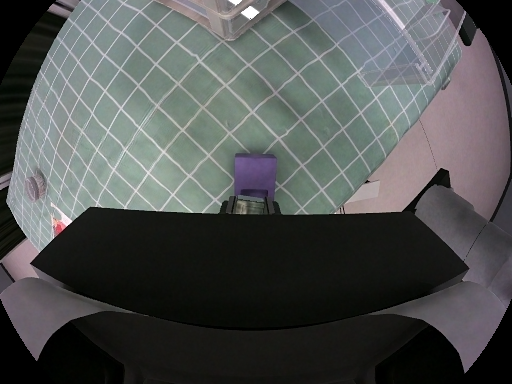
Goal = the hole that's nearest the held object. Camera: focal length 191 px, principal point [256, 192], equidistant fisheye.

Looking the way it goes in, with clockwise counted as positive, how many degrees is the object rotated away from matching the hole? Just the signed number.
+8

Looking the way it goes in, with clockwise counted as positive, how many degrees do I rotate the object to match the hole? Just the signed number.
-8

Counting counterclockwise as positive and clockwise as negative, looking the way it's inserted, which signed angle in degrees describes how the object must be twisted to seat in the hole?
8°

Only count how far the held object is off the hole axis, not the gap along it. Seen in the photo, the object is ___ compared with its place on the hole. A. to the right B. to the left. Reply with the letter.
B

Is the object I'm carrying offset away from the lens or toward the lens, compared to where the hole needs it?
It's offset away from the lens.

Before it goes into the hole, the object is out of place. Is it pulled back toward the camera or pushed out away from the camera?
Pushed out

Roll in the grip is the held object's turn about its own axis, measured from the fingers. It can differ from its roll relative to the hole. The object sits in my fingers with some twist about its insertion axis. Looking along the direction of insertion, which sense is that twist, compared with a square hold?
Clockwise

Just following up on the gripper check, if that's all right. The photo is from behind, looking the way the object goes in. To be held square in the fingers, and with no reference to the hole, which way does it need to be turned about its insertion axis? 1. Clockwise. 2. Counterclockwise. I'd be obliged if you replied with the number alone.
2

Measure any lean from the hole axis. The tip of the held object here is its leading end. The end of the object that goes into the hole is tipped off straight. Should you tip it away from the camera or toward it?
toward

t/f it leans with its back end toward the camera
true

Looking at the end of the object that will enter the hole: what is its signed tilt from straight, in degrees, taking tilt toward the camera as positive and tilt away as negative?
-7°
